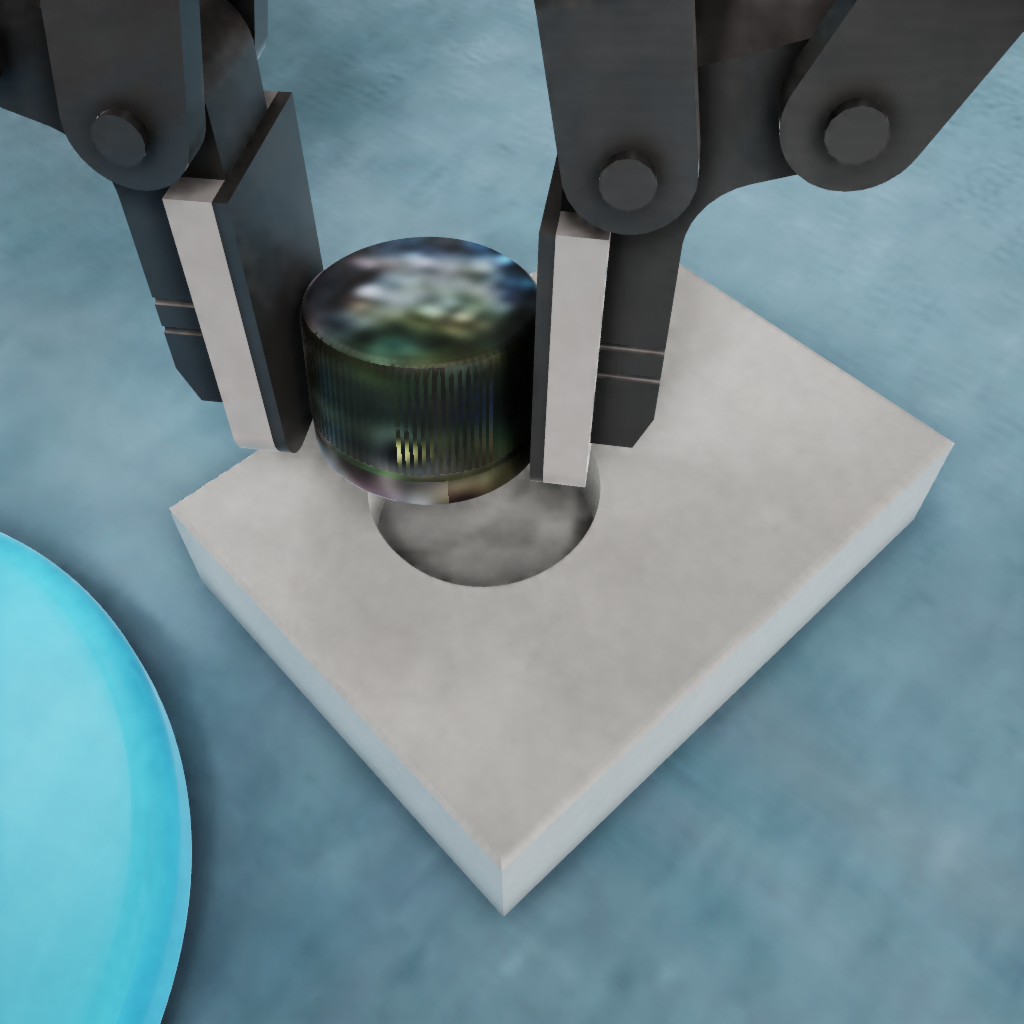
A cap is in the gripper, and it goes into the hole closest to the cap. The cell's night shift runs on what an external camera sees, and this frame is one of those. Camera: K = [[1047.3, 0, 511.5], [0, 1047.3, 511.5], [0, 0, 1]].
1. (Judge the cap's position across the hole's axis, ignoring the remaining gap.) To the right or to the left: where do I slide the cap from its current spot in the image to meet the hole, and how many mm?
To the right, 7 mm
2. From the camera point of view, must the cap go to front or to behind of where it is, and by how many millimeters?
To front, 2 mm
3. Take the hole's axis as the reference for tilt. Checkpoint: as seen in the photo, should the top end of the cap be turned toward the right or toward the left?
left
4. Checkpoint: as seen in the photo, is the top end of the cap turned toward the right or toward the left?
right
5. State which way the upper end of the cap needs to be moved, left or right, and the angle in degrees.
Left, 3 degrees
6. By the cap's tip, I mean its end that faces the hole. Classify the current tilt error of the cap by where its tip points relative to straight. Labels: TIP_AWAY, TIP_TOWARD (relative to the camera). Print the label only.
TIP_TOWARD
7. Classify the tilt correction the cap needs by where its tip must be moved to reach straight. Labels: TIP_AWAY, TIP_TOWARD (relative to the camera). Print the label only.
TIP_AWAY
